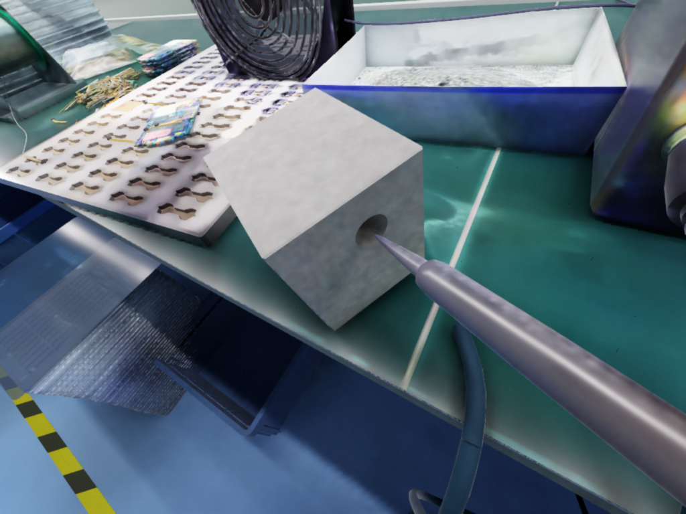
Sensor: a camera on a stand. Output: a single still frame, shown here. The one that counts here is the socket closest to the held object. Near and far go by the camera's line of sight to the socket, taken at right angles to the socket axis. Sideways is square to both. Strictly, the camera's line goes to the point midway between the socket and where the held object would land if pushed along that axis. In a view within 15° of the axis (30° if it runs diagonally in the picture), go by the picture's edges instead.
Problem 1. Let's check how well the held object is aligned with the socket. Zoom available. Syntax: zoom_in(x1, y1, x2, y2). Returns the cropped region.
zoom_in(330, 170, 450, 290)
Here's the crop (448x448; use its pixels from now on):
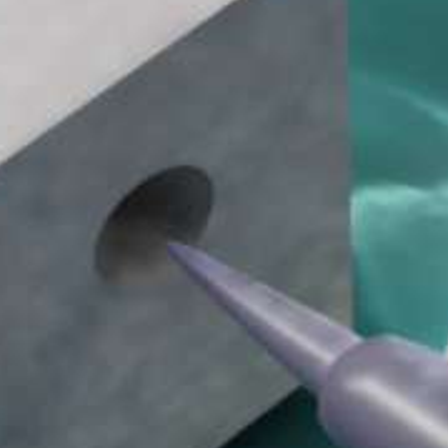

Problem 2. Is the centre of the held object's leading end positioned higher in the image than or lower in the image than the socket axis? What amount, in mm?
0.2 mm lower

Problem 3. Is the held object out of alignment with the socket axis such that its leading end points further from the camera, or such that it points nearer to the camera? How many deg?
14° further

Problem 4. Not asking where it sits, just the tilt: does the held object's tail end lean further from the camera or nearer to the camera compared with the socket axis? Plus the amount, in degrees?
14° nearer

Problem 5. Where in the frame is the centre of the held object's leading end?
(164, 241)

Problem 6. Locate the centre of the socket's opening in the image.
(155, 229)

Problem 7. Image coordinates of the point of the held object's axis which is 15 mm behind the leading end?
(289, 331)

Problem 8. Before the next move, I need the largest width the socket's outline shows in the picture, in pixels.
150

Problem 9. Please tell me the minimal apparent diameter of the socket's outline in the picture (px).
84

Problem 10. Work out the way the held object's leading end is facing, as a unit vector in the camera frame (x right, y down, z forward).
[-0.46, -0.46, 0.76]

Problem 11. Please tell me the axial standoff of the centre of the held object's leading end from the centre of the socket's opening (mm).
1.3

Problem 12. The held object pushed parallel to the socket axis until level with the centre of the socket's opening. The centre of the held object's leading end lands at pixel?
(153, 231)

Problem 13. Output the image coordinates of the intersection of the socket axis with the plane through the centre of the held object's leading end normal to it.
(165, 239)

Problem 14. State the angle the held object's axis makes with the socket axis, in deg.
15
